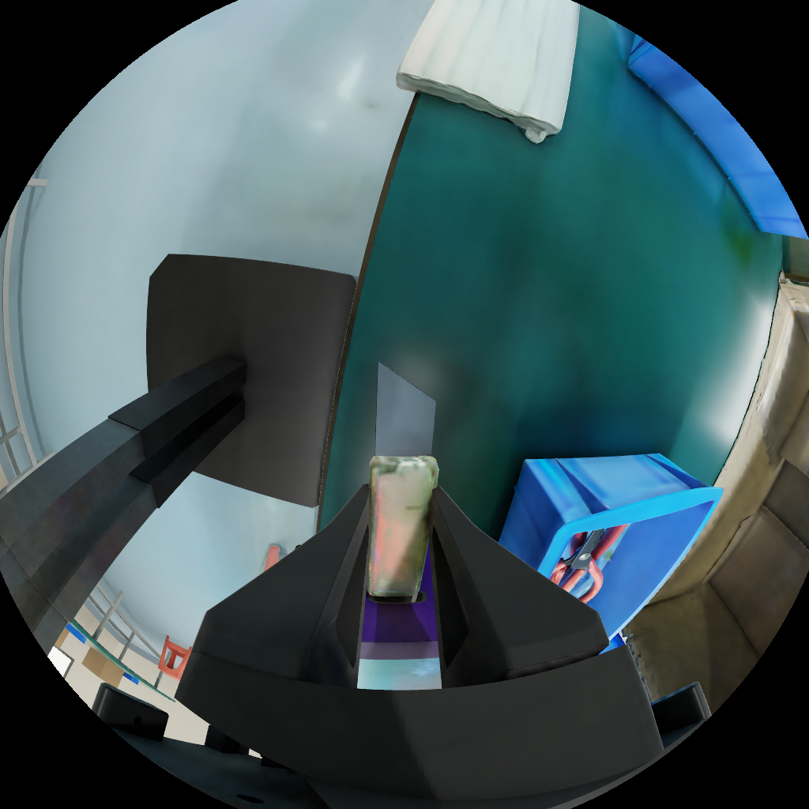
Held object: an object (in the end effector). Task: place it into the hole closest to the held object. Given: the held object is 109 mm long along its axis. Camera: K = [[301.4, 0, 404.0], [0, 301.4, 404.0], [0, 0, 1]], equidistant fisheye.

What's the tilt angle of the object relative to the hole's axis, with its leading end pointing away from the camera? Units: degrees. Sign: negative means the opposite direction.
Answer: -1

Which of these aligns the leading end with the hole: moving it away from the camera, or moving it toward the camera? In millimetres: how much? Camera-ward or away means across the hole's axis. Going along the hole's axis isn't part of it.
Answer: away, 1.8 mm

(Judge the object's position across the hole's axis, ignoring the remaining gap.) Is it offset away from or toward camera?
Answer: Toward

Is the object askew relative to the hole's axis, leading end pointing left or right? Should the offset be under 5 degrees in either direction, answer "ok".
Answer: ok
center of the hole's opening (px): (397, 596)
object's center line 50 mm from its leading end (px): (399, 519)
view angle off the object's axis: 34 degrees
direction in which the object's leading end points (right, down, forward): [-0.07, 0.94, 0.34]
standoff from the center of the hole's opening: 6.1 mm
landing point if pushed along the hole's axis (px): (391, 598)
